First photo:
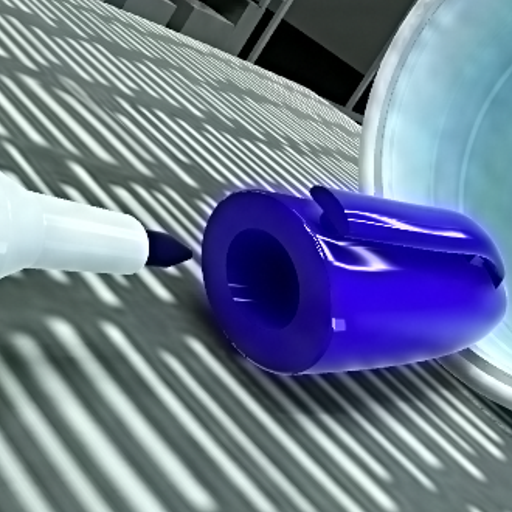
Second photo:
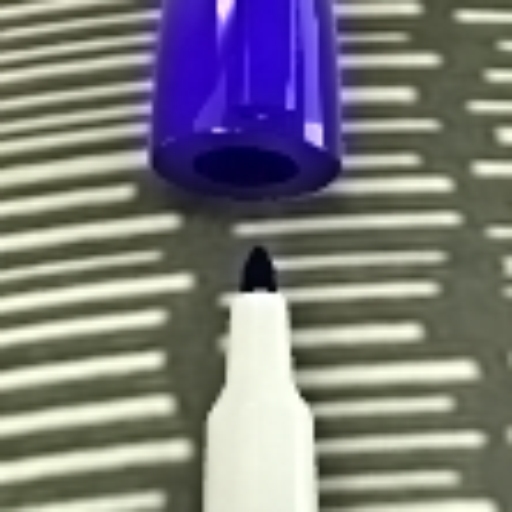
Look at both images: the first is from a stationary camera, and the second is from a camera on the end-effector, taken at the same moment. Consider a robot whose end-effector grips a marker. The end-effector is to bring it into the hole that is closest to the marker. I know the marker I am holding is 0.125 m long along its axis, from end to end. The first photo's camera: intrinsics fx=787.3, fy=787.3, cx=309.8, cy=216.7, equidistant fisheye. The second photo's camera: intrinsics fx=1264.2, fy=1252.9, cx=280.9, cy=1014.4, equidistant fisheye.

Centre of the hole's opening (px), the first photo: (262, 279)
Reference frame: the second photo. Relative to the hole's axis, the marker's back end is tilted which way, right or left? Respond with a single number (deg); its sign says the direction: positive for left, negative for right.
-1
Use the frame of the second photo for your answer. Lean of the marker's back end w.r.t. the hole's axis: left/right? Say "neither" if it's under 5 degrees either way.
neither
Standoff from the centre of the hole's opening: 13 mm
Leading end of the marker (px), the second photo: (258, 244)
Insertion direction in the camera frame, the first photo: [0.62, 0.11, 0.78]
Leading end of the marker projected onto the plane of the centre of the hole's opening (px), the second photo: (259, 152)
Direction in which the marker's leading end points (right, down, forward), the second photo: [-0.01, -1.00, -0.06]
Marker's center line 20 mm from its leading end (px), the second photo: (260, 398)
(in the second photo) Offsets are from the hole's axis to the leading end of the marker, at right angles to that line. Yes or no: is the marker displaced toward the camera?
Yes
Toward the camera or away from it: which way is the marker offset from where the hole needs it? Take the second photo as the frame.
Toward
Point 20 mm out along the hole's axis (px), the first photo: (111, 266)
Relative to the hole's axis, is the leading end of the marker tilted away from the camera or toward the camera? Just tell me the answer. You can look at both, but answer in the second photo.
Away
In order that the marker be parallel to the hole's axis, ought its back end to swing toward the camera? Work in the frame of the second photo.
No
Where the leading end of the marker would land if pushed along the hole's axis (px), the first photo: (285, 264)
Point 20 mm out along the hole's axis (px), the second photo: (244, 307)
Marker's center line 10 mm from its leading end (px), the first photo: (106, 241)
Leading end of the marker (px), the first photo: (191, 254)
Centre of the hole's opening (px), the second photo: (246, 165)
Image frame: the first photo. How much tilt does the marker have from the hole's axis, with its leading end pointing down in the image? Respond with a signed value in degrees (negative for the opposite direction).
1
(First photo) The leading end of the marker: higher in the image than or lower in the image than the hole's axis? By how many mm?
2 mm higher
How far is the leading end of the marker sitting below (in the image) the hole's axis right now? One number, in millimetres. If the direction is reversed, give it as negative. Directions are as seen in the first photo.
-2
